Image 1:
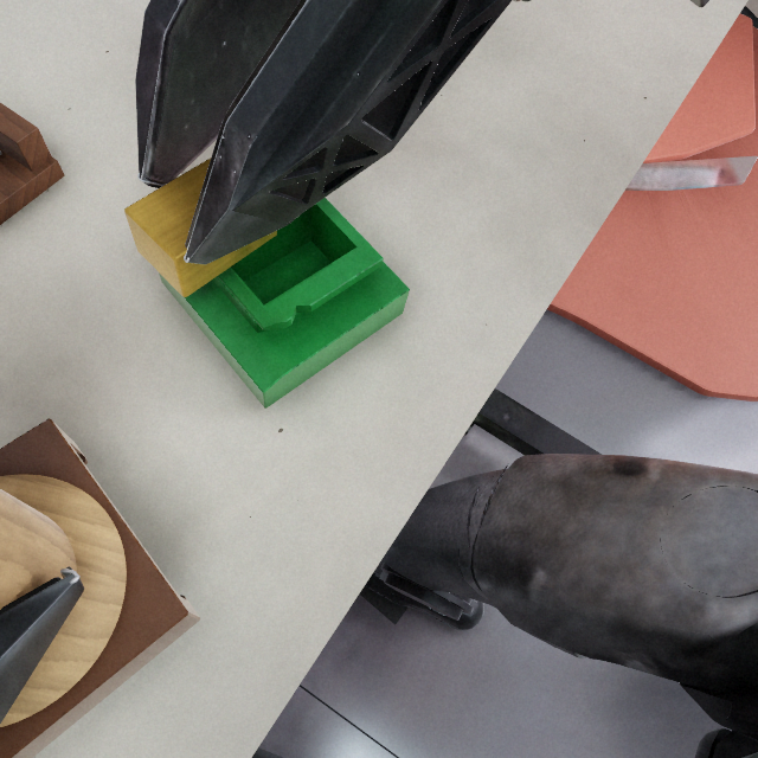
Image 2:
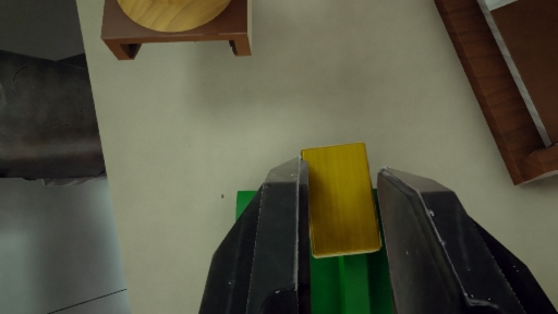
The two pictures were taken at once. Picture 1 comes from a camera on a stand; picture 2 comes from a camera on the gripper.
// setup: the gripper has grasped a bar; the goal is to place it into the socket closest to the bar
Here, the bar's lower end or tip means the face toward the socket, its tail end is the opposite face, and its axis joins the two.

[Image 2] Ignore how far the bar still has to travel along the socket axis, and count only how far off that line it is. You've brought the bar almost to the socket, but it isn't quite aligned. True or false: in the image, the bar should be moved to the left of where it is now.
True

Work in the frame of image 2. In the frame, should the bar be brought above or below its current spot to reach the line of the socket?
Below

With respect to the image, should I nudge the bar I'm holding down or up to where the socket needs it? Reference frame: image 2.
down

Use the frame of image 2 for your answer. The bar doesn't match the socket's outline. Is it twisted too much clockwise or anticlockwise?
anticlockwise
